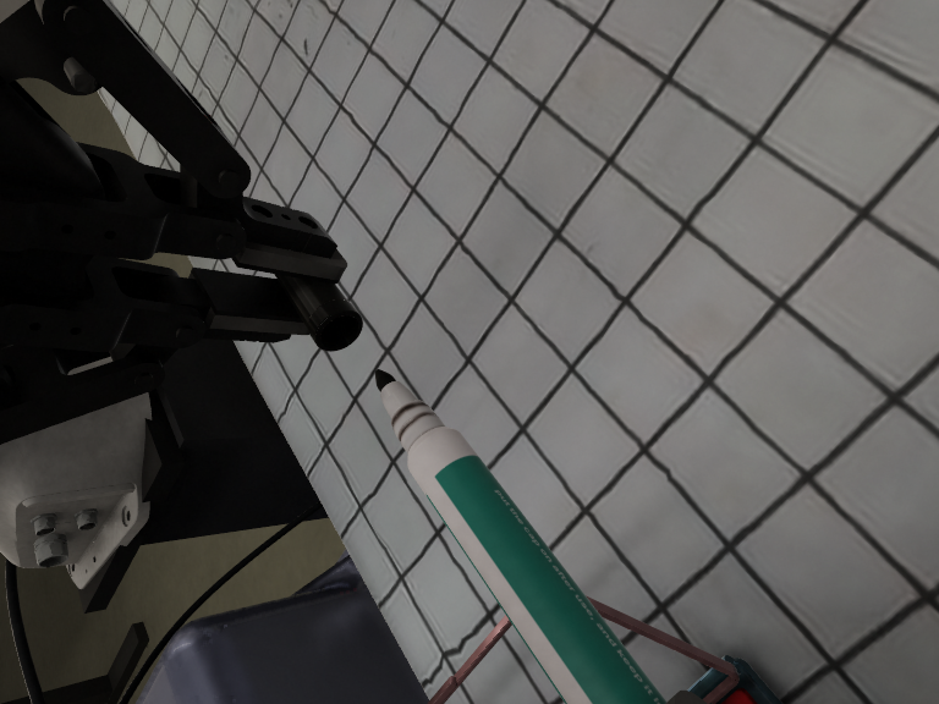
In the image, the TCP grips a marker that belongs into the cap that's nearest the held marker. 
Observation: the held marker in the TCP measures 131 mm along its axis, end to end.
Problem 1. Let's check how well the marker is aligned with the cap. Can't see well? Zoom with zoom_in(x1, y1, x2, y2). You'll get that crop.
zoom_in(270, 280, 500, 510)
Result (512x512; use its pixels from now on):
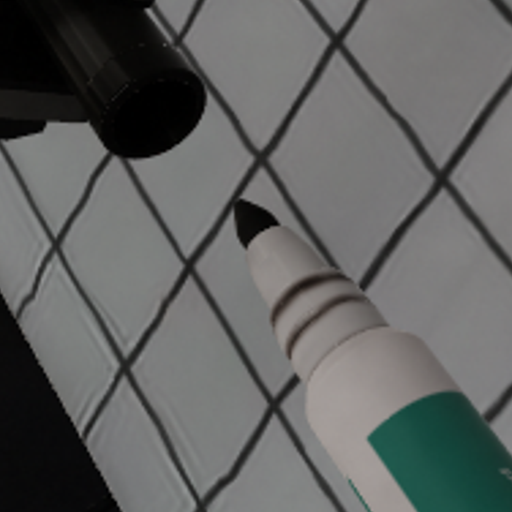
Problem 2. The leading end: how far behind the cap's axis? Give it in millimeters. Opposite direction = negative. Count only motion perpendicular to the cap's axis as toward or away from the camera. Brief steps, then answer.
Leading end at [238, 203], cap at [155, 116]
Gap along the axis ≈ 25.5 mm
Pushed straight in, it lands at [151, 79]
Its miss has a component of 33.9 px toward the viewer
Scale that way ≈ 4.94 px/mm
Offset = 33.9 / 4.94 = 6.9 mm
=> -6.9
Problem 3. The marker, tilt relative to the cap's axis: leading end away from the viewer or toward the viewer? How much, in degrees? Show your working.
If it were straight, the marker would be seen about 53° from end-on
It's seen about 53° from end-on
Its tail end leans 53 - 53 = 0°
=> 0°
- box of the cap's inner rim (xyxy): [112, 79, 197, 152]
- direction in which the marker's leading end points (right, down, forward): [-0.54, -0.64, 0.55]
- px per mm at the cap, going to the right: 7.3
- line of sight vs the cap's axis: 49°
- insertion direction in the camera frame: [-0.54, -0.64, 0.55]
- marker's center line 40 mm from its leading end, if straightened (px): [405, 438]
